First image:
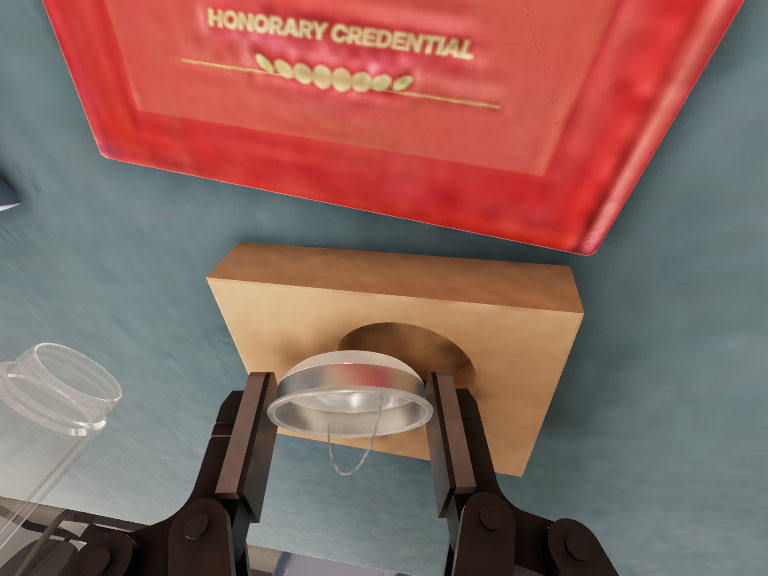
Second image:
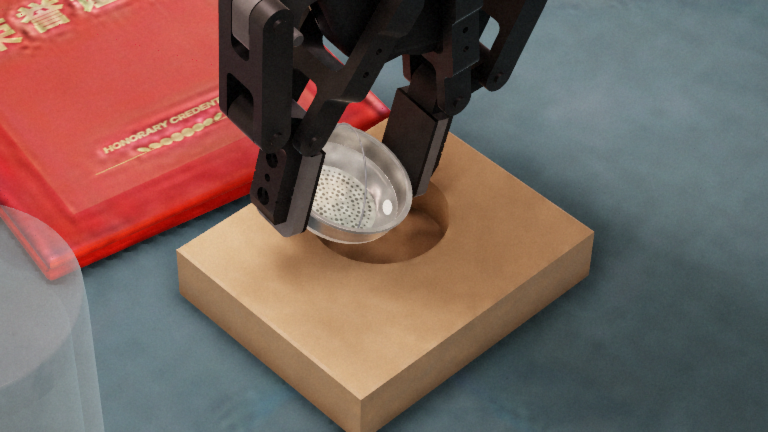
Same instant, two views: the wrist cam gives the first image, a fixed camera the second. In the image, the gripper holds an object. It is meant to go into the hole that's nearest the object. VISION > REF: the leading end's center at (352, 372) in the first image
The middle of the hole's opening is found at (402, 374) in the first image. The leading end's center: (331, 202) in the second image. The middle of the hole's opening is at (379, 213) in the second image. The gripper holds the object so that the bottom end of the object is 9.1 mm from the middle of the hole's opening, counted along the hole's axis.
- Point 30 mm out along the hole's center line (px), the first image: (385, 453)
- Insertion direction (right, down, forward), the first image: [0.21, -0.62, 0.76]
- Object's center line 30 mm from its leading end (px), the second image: (361, 149)
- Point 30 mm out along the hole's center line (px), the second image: (381, 153)
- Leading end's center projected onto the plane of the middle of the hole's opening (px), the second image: (331, 219)
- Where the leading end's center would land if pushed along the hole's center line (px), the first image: (359, 351)
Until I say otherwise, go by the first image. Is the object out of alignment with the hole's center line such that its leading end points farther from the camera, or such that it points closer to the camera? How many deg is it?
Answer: Closer, 14.5°
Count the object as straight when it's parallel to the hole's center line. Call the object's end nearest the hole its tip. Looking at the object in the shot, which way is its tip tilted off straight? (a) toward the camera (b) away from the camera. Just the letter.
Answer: a
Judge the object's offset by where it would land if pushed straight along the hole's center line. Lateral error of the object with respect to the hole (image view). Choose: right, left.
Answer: Left
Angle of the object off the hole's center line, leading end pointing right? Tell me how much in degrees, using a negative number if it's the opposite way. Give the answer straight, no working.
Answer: -15.8
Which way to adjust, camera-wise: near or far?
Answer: Far.
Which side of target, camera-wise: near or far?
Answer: Near.
